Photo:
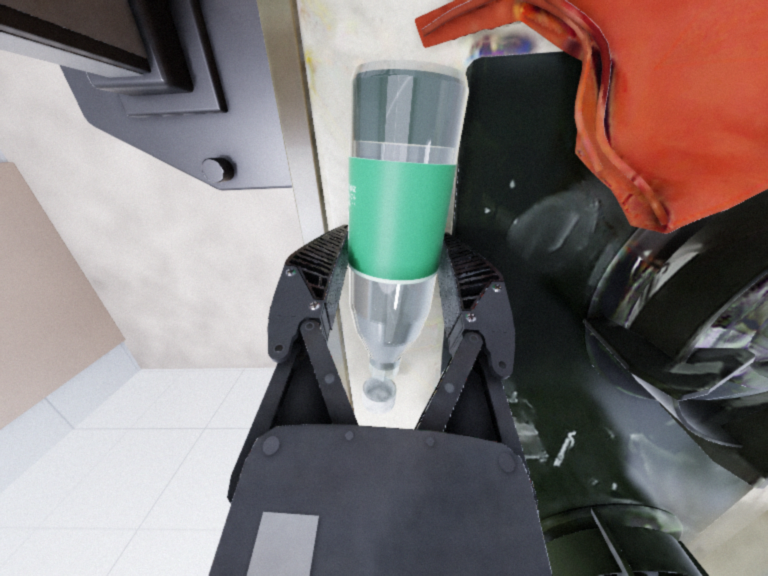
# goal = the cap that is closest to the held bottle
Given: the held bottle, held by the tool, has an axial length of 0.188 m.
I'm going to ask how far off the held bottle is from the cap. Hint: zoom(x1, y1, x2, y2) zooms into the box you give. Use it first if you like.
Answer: zoom(310, 300, 460, 450)
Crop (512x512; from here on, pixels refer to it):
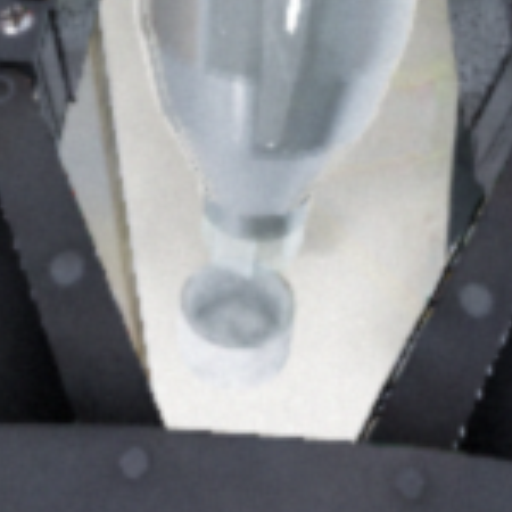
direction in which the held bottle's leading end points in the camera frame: [-0.07, 0.88, 0.47]
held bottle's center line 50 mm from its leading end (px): [267, 64]
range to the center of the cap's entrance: 23.6 cm
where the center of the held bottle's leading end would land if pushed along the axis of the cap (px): [245, 299]
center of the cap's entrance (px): [238, 299]
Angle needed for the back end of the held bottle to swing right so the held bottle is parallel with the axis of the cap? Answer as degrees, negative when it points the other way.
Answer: 0
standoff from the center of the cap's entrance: 20.3 mm
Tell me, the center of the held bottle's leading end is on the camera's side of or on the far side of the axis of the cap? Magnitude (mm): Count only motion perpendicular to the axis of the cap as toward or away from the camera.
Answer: far side, 0.2 mm
